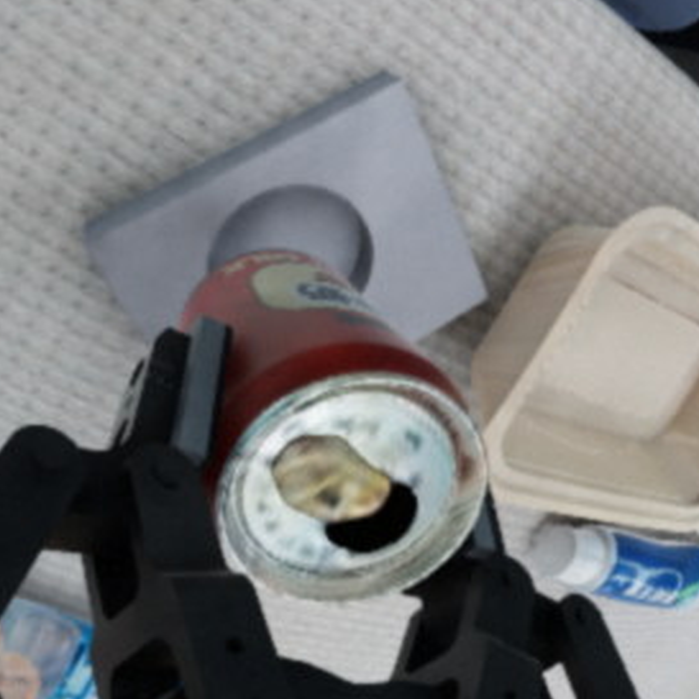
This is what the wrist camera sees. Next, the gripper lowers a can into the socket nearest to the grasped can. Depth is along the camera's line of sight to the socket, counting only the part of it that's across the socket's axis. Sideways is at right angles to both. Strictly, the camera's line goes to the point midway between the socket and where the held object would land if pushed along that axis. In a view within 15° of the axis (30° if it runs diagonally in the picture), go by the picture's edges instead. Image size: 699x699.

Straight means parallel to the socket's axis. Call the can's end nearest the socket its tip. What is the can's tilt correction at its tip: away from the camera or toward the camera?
The tip needs 10° toward the camera.
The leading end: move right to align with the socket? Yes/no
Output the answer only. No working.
yes
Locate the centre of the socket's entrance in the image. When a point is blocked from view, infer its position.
(292, 265)
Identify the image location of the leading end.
(271, 338)
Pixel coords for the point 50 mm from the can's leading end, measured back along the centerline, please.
(311, 414)
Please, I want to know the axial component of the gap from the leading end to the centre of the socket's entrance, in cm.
4.39 cm
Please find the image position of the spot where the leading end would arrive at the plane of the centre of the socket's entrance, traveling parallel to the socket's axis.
(240, 275)
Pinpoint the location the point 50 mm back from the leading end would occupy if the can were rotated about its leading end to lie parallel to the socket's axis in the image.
(324, 444)
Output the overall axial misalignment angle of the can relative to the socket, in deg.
10 degrees
